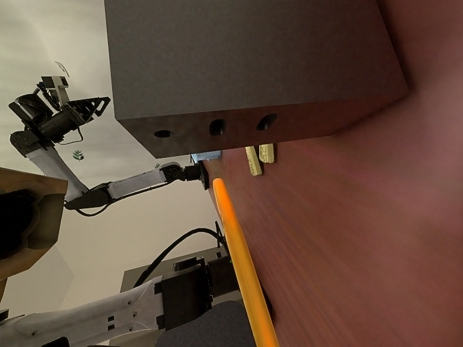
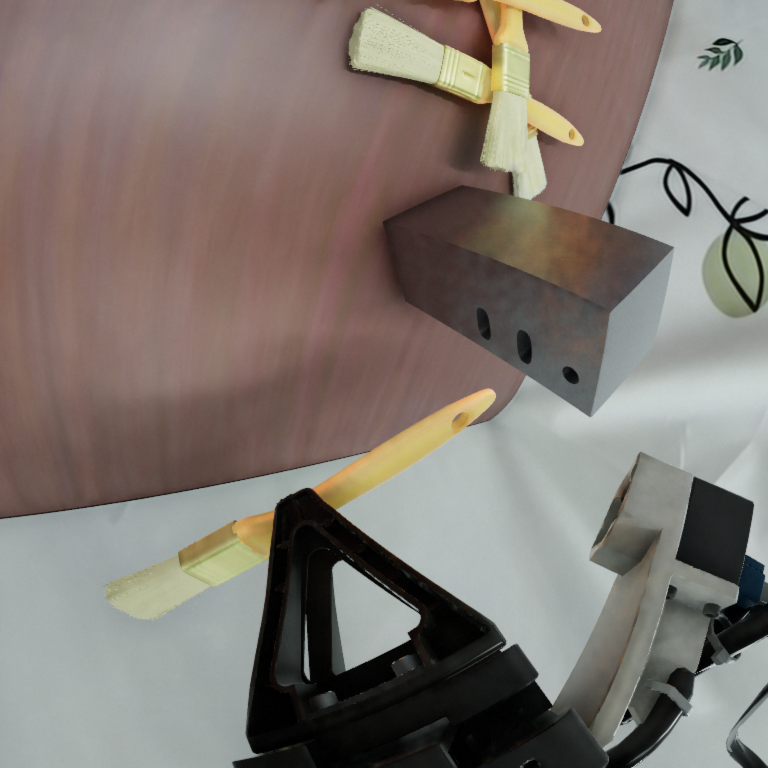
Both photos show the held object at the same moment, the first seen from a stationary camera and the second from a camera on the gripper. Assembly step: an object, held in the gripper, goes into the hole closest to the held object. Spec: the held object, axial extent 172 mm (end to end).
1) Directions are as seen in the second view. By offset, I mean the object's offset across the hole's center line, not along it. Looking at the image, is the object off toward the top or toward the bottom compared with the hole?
It's off toward the bottom of the image.

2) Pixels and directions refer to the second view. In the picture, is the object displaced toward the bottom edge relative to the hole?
Yes

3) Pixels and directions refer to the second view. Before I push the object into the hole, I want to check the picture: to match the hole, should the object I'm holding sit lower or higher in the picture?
higher

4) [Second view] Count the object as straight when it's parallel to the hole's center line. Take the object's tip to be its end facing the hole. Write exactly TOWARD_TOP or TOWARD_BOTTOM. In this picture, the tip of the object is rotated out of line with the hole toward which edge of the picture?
TOWARD_BOTTOM

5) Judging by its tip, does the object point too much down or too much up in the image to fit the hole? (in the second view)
down

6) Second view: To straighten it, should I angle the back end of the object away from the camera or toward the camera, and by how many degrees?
Toward the camera, 5 degrees
